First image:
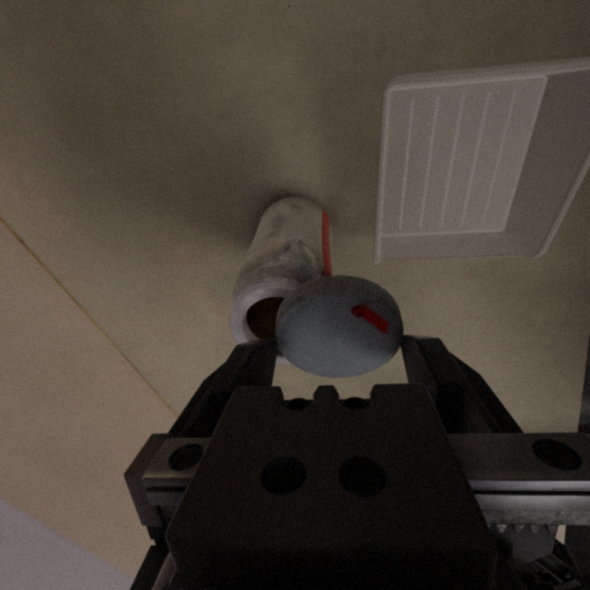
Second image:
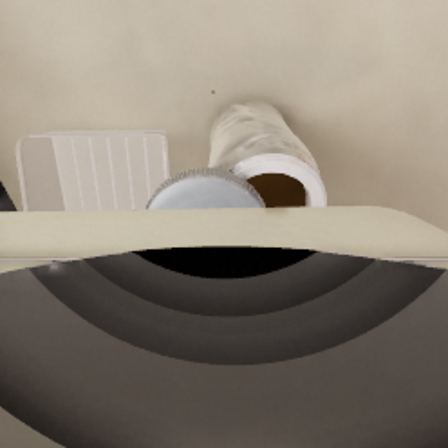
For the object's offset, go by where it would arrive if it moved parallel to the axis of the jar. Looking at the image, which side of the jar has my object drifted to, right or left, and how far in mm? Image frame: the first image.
Right, 25.0 mm
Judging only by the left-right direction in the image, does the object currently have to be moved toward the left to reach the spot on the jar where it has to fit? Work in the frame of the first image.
Yes
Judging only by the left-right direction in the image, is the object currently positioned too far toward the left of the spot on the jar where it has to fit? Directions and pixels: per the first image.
No
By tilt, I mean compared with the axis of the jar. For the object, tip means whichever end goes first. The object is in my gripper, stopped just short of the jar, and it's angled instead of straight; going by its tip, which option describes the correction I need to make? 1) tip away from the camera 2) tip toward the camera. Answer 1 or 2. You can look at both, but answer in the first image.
1
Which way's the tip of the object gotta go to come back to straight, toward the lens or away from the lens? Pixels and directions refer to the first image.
Away
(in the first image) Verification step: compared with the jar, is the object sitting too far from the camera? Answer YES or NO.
NO
